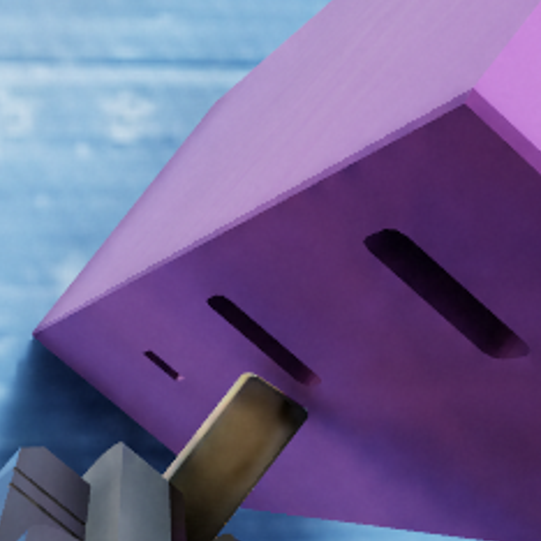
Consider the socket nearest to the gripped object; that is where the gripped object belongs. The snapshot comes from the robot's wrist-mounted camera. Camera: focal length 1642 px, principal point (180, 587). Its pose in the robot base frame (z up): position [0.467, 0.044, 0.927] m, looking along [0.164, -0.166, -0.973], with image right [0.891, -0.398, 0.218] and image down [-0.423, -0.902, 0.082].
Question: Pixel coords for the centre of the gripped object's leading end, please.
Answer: (281, 388)
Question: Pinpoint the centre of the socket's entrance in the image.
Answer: (263, 341)
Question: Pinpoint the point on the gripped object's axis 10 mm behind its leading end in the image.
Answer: (213, 476)
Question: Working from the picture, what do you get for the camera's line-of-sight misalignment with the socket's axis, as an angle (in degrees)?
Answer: 77
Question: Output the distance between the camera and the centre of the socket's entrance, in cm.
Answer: 14.0 cm
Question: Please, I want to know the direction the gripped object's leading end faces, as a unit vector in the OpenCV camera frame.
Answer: [0.61, -0.79, 0.08]
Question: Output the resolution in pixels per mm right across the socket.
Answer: 11.9
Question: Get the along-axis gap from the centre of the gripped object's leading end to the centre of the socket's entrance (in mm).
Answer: 0.5
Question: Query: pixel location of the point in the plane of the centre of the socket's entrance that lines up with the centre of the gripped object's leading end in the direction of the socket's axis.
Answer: (284, 383)
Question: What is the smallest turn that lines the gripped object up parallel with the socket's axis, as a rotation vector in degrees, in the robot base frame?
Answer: [0, 0, 0]
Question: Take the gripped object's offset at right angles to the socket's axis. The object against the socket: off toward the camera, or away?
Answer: away
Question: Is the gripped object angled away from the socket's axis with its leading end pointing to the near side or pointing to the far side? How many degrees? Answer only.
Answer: 1 degree to the far side
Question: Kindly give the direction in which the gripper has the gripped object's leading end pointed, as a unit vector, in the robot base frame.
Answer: [0.89, 0.46, -0.01]
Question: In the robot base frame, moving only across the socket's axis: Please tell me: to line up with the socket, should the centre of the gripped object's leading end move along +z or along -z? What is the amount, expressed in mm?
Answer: 7.5 mm +z
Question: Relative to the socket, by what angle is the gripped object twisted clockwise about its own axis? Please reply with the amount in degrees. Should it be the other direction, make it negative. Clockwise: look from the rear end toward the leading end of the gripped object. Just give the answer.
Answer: 8
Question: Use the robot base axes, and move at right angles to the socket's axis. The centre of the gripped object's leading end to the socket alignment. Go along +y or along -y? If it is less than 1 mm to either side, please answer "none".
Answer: +y
